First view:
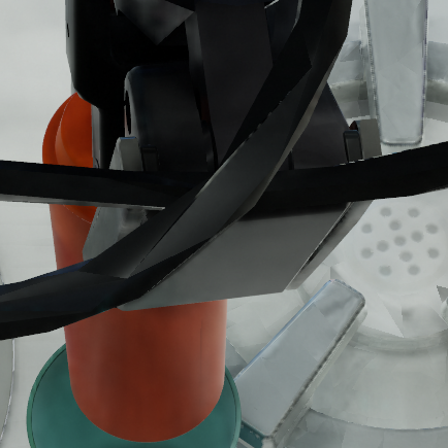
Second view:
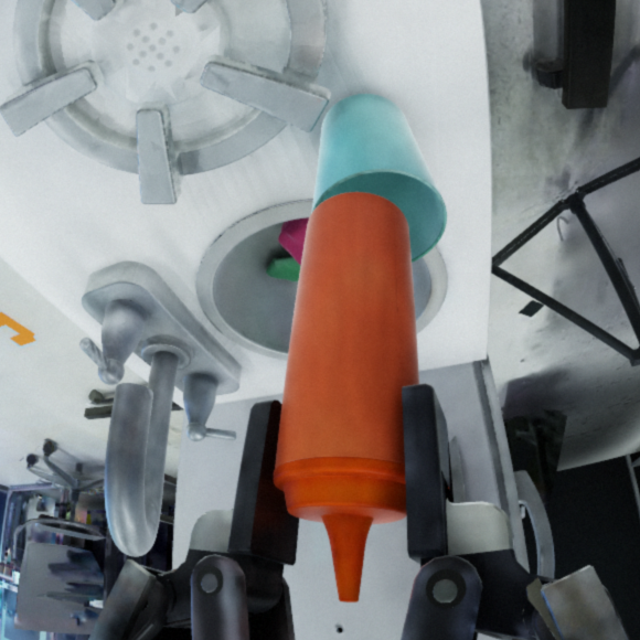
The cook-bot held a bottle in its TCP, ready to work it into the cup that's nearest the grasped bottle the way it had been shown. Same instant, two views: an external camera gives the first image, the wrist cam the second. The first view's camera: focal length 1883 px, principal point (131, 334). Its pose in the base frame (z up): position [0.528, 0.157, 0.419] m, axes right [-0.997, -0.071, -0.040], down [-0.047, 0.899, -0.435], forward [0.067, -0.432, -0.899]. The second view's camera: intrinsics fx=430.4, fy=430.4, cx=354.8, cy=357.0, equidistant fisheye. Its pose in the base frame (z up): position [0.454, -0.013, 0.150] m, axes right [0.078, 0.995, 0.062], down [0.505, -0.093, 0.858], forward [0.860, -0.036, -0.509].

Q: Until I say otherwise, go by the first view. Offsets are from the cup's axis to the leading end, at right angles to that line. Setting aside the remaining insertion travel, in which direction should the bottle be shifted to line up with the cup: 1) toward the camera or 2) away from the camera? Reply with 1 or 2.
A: 1

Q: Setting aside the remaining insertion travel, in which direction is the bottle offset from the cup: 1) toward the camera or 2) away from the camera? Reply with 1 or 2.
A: 2

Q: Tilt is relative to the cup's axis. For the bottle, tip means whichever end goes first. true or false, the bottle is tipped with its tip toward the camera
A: true

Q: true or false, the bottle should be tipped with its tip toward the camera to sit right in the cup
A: false

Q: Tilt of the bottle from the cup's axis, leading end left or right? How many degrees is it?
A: 1° left
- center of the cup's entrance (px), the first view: (133, 415)
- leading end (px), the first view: (147, 377)
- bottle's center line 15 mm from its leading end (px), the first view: (145, 342)
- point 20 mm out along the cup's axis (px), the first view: (129, 377)
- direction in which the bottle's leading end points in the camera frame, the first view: [0.03, 0.51, 0.86]
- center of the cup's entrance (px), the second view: (379, 225)
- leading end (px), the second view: (357, 229)
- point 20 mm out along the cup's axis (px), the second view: (385, 267)
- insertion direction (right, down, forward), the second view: [-0.06, -0.86, 0.51]
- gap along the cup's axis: 4.0 mm
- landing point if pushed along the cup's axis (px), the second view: (357, 221)
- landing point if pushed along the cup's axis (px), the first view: (147, 384)

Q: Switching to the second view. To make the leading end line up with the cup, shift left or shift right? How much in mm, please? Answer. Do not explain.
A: 7.4 mm right

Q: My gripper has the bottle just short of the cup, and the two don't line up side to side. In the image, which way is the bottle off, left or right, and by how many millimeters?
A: Left, 7.4 mm
